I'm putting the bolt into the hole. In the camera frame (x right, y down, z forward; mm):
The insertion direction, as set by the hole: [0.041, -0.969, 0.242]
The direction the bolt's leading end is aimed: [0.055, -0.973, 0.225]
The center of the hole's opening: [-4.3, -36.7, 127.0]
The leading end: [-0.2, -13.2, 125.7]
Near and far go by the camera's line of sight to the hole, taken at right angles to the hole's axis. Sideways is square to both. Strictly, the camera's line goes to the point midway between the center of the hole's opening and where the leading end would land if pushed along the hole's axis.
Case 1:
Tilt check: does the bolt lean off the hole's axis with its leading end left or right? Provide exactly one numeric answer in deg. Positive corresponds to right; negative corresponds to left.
1
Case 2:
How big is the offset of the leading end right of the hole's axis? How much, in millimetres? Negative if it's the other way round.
5
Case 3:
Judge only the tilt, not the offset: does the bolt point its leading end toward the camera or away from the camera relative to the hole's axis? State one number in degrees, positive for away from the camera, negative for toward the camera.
-1
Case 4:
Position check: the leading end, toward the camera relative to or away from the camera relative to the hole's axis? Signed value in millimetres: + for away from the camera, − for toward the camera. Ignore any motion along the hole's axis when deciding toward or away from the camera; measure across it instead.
4
